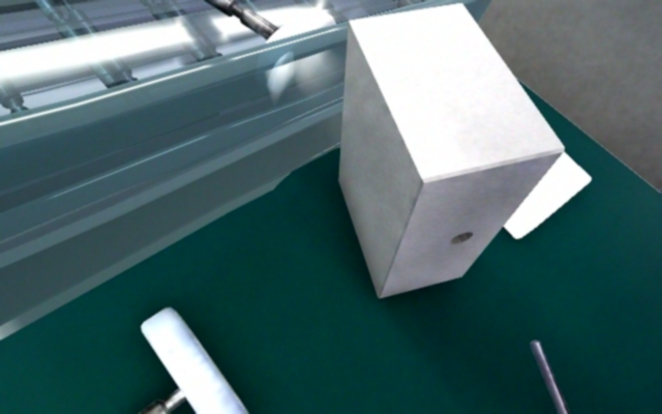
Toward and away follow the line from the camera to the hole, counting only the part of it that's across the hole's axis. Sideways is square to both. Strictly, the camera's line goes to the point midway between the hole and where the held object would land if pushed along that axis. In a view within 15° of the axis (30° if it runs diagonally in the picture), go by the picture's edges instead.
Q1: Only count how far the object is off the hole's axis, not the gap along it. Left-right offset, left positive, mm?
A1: -5 mm
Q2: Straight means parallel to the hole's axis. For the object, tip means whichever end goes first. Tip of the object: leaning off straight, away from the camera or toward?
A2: Toward
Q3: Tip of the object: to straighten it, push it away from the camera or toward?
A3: Away
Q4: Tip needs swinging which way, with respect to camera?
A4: Away from the camera.
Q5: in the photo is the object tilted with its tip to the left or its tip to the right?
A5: right
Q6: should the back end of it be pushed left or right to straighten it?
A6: right
